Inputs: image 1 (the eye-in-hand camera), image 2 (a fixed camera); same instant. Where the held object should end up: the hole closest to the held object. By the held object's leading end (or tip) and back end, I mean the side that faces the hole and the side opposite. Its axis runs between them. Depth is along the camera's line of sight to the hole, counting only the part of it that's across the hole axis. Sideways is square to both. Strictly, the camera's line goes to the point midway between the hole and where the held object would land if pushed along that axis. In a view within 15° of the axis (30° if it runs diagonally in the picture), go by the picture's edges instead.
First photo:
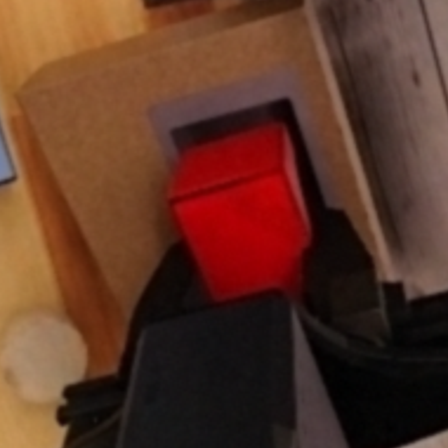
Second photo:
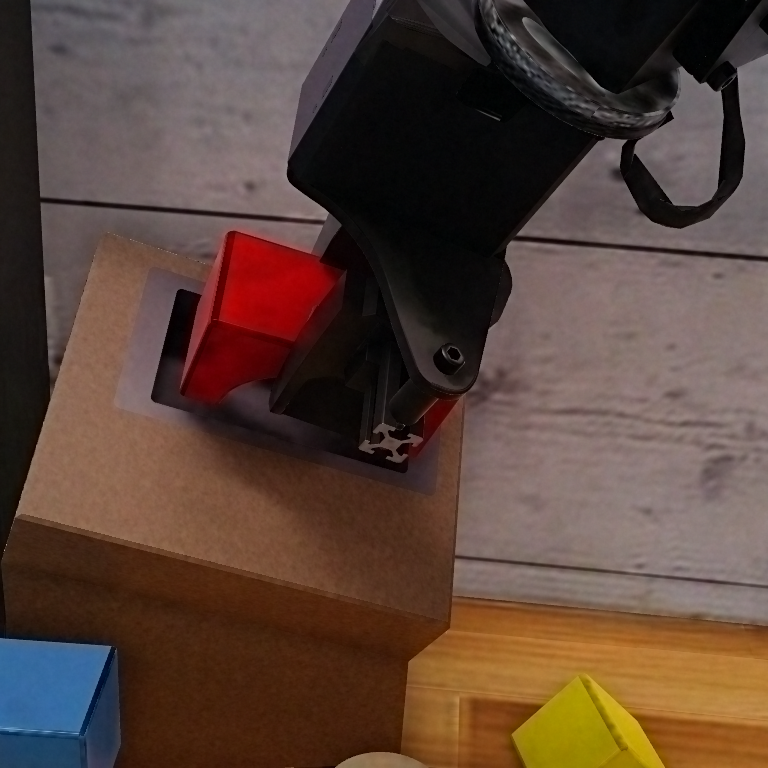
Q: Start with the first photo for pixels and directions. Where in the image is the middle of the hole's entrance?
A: [266, 216]

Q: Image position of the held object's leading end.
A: [267, 230]

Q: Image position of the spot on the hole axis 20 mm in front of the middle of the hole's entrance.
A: [260, 254]

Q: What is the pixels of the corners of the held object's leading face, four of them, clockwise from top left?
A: [180, 151], [283, 119], [347, 303], [253, 328]

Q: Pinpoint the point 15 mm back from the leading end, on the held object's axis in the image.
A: [266, 257]

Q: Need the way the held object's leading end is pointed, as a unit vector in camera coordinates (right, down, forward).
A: [0.00, -0.40, 0.92]

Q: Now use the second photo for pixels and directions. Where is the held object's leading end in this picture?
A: [306, 380]

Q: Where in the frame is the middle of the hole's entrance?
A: [291, 380]

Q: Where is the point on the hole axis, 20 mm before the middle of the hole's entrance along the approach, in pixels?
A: [318, 338]

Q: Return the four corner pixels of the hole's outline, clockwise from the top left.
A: [177, 287], [417, 362], [407, 474], [149, 400]

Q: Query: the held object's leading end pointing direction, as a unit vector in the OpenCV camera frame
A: [-0.36, 0.55, 0.75]

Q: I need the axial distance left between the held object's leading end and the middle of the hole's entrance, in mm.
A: 3

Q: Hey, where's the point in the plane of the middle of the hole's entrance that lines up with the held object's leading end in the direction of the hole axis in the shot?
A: [303, 385]

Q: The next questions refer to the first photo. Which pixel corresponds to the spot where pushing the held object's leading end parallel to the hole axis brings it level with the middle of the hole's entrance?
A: [268, 225]

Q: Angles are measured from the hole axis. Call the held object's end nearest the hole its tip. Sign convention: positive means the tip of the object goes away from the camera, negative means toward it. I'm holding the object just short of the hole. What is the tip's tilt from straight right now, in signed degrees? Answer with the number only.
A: 3

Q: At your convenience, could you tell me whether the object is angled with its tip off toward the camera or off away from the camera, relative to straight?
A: Away

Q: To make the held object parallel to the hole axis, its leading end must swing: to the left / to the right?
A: Right

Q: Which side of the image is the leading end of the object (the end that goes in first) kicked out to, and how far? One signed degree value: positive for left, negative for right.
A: 3°

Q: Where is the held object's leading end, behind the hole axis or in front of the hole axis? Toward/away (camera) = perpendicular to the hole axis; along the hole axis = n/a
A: Behind

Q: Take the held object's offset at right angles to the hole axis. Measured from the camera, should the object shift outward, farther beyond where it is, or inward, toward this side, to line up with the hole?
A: Inward
